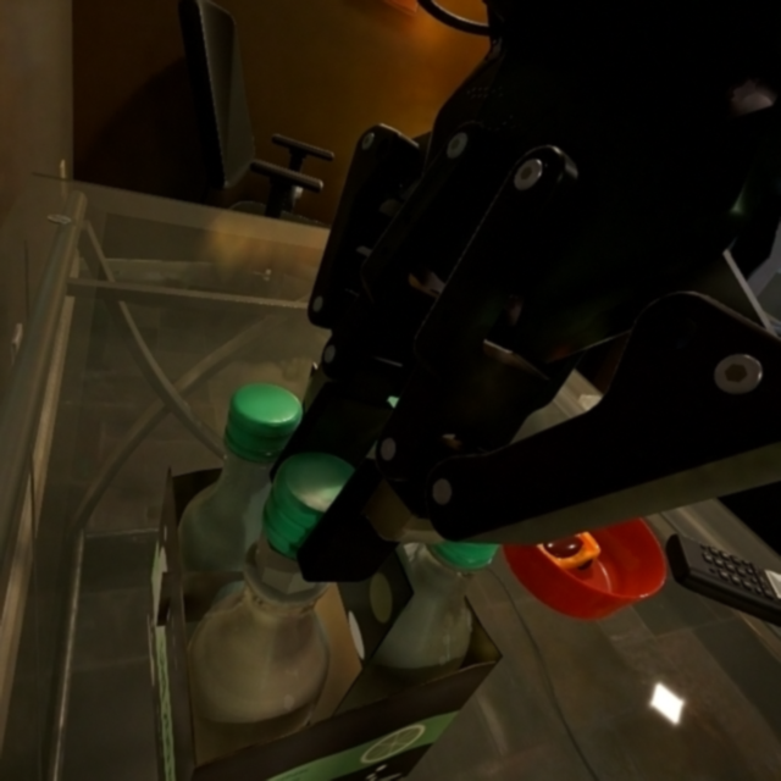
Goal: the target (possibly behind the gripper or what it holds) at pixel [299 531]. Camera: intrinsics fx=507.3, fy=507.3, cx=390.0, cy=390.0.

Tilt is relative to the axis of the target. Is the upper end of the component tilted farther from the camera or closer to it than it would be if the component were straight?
farther
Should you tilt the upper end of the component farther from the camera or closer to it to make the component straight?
closer
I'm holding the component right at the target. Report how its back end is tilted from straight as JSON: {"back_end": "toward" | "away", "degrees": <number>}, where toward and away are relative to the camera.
{"back_end": "away", "degrees": 2}
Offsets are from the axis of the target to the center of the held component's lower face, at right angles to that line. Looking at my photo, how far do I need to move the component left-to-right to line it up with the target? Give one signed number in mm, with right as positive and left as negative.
-1.3 mm
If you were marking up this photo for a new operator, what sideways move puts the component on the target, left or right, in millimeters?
Left, 1.3 mm
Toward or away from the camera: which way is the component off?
Away from the camera
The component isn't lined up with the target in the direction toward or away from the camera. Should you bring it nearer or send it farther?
Nearer
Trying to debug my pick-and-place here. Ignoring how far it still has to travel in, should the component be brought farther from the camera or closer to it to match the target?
Closer
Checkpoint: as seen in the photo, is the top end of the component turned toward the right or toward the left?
right
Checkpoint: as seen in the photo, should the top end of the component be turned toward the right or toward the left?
left
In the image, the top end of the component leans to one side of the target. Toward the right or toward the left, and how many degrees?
Toward the right, 3°
